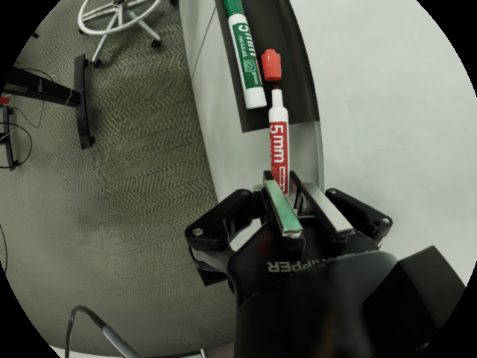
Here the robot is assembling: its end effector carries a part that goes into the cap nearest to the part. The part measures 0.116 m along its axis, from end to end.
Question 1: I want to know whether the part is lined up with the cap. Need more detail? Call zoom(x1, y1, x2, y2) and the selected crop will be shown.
zoom(230, 50, 330, 150)
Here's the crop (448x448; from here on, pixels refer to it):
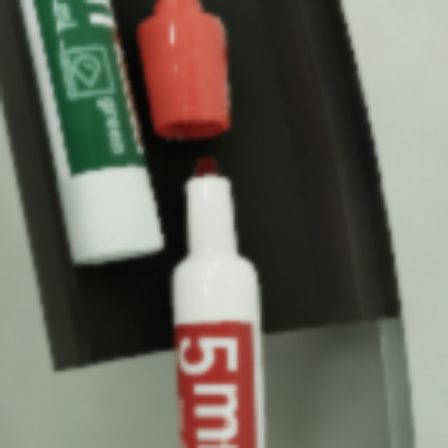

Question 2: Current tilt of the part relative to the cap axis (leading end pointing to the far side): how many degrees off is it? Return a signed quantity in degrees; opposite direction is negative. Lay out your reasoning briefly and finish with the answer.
If it were straight, the part would be seen about 77° from end-on
It's seen about 74° from end-on
Its back end leans 77 - 74 = 3° to the near side, so its leading end points to the far side
Answer: 3

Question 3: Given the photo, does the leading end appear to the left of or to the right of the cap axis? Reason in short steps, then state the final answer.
Leading end at (205, 157), cap at (192, 129)
Gap along the axis ≈ 6.8 mm
Pushed straight in, it lands at (202, 127)
Its miss has a component of 10.5 px right
Scale that way ≈ 4.87 px/mm
Offset = 10.5 / 4.87 = 2.2 mm
Answer: right
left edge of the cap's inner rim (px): (159, 132)
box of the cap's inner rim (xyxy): [159, 120, 225, 138]
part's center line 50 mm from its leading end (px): (221, 398)
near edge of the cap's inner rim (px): (191, 121)
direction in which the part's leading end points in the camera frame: [-0.06, -0.97, -0.25]
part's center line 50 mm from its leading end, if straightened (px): (222, 397)
